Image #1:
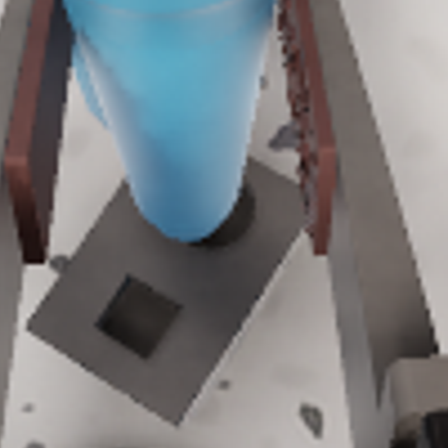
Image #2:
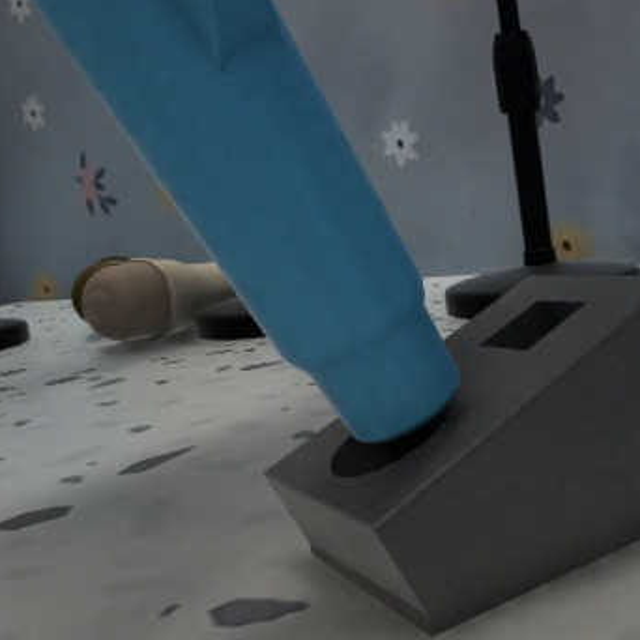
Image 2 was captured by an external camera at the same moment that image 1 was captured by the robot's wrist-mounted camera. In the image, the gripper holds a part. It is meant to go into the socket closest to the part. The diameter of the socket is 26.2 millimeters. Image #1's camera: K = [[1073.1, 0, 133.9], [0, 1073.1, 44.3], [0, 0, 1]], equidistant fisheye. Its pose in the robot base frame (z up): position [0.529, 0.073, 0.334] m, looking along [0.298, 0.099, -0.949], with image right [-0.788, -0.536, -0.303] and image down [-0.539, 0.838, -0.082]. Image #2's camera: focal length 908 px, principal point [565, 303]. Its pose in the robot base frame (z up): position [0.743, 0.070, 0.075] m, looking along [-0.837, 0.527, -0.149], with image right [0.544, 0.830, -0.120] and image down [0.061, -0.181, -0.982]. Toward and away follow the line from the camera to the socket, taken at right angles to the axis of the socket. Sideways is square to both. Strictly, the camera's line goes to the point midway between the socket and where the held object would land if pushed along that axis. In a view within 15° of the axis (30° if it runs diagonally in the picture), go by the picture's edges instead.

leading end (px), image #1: [187, 203]
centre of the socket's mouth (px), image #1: [210, 205]
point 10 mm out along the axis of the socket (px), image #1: [210, 196]
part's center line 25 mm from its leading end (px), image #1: [185, 179]
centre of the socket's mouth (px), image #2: [391, 433]
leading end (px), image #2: [410, 409]
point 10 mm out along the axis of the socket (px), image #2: [365, 391]
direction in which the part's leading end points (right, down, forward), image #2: [0.44, 0.84, 0.34]
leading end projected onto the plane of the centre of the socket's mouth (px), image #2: [419, 425]
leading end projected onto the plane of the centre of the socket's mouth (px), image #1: [187, 206]
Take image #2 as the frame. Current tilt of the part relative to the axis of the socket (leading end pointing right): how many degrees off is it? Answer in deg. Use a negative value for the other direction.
1
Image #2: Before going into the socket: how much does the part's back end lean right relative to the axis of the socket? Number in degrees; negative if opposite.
-1
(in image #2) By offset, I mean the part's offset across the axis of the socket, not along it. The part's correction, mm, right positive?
-5.5 mm
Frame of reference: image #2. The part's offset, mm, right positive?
5.5 mm
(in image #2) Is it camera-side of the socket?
Yes.
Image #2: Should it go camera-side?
No.
